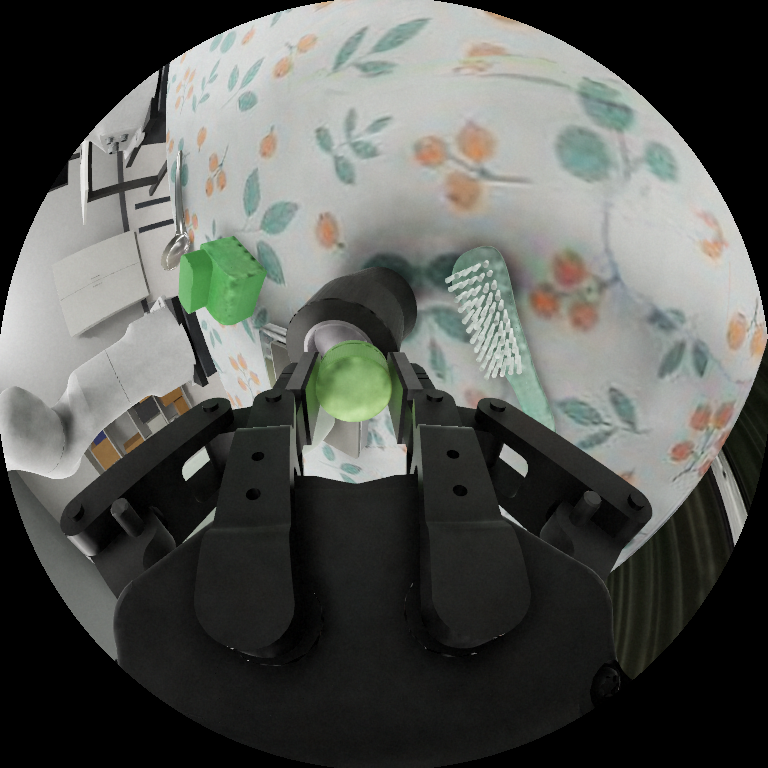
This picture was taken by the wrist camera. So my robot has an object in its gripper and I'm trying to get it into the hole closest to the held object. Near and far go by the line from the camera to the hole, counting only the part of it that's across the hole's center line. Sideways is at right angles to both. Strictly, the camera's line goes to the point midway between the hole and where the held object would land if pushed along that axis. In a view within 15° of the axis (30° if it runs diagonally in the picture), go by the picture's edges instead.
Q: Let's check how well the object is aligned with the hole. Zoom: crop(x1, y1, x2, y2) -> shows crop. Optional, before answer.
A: crop(280, 310, 490, 520)
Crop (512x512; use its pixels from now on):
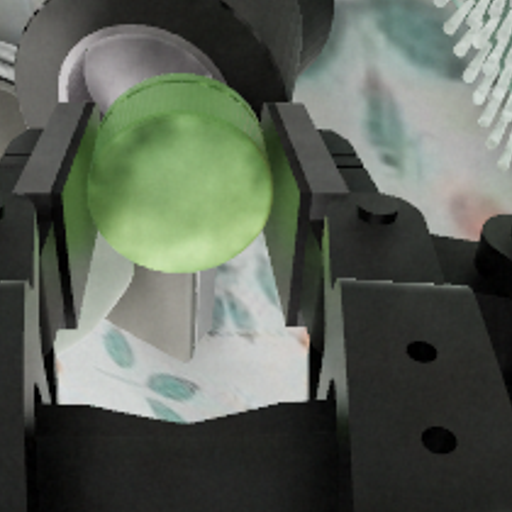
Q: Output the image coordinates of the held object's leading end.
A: x=179, y=152
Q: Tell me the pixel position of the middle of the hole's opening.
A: x=143, y=107
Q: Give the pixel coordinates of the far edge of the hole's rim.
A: x=120, y=163
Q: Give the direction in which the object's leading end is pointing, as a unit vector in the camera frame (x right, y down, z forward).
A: [-0.11, -0.48, 0.87]
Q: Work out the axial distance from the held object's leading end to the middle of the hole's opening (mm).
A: 12.8
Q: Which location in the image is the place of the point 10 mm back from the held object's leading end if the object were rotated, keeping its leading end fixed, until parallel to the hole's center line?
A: x=165, y=188
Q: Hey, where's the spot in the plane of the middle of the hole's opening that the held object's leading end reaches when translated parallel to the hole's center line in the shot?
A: x=195, y=113
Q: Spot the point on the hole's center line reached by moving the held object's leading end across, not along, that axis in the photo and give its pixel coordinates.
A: x=123, y=145
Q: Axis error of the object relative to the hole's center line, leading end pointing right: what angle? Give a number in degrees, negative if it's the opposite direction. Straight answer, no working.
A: -9
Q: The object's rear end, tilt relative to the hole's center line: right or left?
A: Right
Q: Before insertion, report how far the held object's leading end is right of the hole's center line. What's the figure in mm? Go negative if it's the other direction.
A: 9.7
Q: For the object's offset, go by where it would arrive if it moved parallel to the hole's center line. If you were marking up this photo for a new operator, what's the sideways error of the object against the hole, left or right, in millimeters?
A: Right, 9.7 mm
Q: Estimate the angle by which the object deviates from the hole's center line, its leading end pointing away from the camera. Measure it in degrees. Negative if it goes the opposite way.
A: 16
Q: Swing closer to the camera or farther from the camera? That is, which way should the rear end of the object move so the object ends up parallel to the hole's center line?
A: Farther
